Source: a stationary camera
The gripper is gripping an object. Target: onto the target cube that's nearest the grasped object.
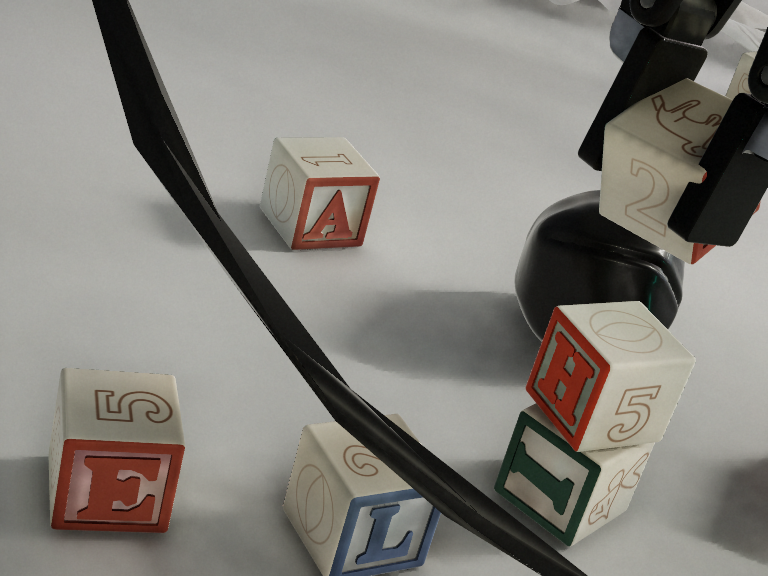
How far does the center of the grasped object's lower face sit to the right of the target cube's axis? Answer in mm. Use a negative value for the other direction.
1.5
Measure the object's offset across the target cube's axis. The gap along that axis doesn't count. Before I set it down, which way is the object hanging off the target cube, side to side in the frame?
Right
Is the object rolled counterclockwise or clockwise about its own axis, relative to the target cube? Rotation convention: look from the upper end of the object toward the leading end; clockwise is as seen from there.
Counterclockwise
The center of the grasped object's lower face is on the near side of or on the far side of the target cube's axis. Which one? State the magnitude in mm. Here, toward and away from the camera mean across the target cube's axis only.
Near side, 1.2 mm
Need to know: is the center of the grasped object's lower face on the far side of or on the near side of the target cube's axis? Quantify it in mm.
Near side, 1.2 mm
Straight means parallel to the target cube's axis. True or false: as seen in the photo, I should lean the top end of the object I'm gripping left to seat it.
False
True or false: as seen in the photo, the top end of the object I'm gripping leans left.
True
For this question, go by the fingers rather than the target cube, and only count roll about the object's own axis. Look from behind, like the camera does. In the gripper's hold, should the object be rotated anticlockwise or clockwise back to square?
It should be rotated clockwise by 11 degrees.
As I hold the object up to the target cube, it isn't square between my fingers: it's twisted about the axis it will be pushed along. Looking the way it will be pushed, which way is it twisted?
Counterclockwise
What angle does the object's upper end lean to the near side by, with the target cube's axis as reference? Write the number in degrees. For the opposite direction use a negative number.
18
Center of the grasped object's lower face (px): (678, 212)
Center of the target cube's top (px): (626, 331)
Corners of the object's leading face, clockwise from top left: (596, 214), (665, 161), (761, 210), (692, 268)
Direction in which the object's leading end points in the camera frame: [0.07, 0.72, 0.69]
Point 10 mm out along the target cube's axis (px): (637, 301)
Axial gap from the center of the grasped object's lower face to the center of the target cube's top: 39.5 mm
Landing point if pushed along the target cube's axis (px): (630, 335)
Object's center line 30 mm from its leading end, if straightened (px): (718, 110)
